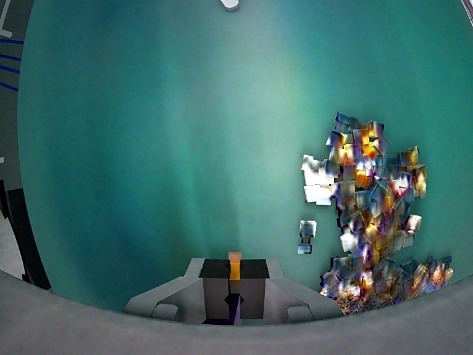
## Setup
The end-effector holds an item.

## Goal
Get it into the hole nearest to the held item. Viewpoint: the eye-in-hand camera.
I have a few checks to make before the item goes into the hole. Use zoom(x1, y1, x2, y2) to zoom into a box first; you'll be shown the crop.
zoom(190, 240, 290, 340)
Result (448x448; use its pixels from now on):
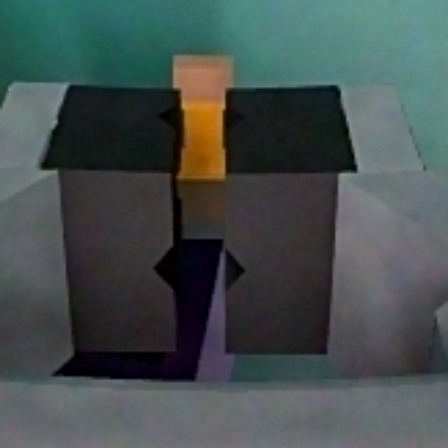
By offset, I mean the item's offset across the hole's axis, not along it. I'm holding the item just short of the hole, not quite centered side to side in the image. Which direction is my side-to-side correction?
Leftward.
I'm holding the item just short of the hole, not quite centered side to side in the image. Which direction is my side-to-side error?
Rightward.
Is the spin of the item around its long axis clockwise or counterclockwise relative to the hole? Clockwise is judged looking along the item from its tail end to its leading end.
Counterclockwise
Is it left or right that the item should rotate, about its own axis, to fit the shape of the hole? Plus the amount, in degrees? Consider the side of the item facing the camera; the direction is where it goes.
8° left
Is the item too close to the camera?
No.
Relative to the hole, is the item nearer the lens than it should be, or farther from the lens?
Farther
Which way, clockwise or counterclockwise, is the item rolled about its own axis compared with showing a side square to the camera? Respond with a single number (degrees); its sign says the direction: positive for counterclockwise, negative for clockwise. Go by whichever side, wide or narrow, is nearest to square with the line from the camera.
-2
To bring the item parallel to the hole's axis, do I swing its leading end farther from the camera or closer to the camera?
Farther
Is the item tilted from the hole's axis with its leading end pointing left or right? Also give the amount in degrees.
2° left
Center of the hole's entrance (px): [138, 341]
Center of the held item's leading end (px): [204, 225]
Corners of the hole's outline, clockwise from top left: [115, 318], [171, 326], [162, 365], [104, 356]
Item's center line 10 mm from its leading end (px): [203, 136]
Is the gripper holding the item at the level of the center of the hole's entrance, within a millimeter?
No
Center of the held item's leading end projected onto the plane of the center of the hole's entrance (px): [207, 318]
